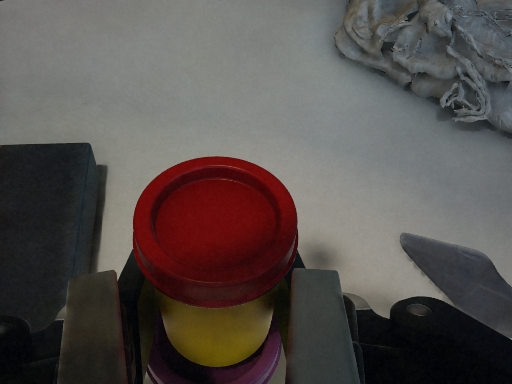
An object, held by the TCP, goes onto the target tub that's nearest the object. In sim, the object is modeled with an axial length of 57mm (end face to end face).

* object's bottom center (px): (217, 316)
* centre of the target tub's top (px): (211, 327)
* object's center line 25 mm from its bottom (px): (217, 278)
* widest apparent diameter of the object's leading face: 106 px
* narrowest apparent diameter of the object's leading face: 97 px
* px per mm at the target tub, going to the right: 3.0
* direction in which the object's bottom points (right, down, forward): [-0.05, 0.65, 0.76]
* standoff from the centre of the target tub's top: 1 mm
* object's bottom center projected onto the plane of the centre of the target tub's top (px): (218, 318)
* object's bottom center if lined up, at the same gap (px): (211, 325)
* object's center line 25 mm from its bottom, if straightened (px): (217, 276)

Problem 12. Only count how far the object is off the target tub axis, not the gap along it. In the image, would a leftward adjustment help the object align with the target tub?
Yes

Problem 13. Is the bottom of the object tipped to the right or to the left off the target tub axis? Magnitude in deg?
0.1 degrees left

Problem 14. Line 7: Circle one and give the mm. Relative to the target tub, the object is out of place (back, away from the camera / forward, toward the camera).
Back, away from the camera, 3 mm

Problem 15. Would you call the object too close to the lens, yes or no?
No

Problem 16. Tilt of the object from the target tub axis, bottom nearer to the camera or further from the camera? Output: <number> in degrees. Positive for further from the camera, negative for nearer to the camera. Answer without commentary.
1.1
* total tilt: 1.1 degrees
